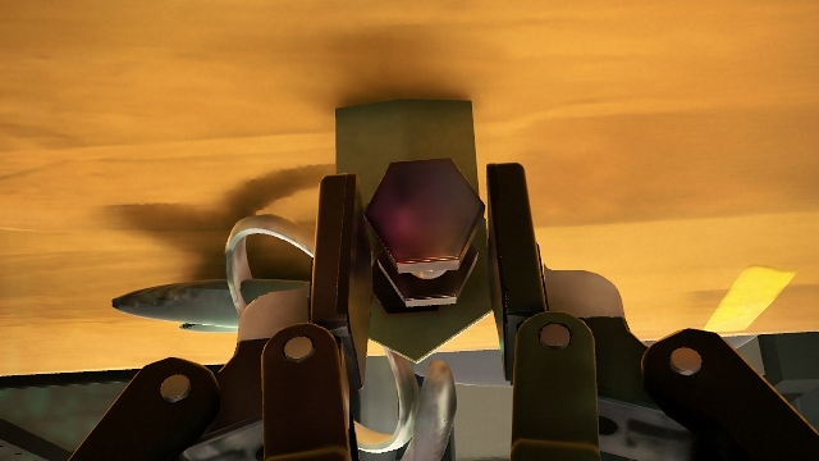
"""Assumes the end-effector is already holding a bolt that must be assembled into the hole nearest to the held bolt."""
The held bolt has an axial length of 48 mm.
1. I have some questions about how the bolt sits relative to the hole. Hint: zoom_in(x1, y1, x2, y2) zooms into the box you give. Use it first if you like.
zoom_in(360, 140, 590, 370)
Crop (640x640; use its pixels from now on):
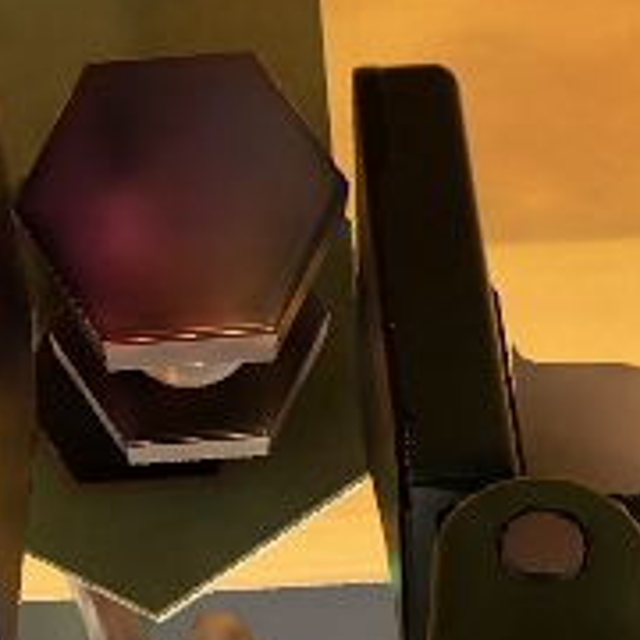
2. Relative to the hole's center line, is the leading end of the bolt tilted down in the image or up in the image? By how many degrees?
Down, 6°
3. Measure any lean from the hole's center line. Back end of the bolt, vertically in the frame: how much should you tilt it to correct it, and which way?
6°, down
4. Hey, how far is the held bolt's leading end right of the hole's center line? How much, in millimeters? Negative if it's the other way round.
4
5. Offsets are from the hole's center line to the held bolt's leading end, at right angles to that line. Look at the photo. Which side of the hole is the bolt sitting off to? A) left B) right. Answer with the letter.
B
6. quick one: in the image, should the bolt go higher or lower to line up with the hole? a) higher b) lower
b
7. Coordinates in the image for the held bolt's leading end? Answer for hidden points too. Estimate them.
(191, 346)
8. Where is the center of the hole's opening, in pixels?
(139, 360)
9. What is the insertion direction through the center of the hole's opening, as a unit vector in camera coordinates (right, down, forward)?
[0.03, 0.15, 0.99]
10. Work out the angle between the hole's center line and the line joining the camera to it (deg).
7°
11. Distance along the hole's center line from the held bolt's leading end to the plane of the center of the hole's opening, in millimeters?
Unclear from nearly end-on: about 0 to 14 mm. A look from the side would help.
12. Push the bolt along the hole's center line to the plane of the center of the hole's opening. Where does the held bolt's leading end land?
(191, 351)
